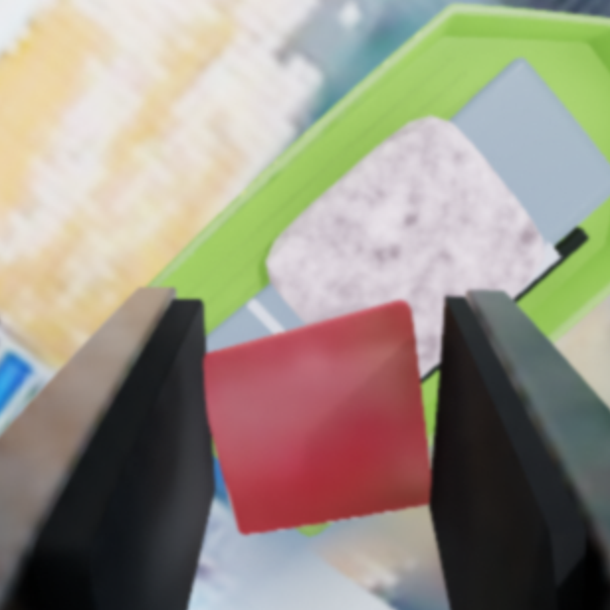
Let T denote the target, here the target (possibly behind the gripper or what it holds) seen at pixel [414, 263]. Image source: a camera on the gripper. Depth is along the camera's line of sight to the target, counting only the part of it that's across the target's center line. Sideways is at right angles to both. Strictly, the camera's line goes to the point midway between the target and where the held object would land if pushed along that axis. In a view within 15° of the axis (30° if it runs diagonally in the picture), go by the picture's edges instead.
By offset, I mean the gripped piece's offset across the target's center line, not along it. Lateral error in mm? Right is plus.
-18.9 mm
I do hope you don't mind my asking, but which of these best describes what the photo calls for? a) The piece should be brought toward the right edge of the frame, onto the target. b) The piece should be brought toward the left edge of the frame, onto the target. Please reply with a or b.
a
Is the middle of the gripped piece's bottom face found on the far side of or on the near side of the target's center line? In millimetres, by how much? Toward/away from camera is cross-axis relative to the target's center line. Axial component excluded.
far side, 2.1 mm
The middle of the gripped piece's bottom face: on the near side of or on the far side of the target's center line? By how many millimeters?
far side, 2.1 mm
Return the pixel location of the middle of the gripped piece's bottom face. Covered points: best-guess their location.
(318, 421)
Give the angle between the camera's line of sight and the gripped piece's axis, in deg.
28.9°
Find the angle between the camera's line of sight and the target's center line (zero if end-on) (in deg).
17.1°
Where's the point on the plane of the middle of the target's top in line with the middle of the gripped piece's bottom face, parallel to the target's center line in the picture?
(302, 332)
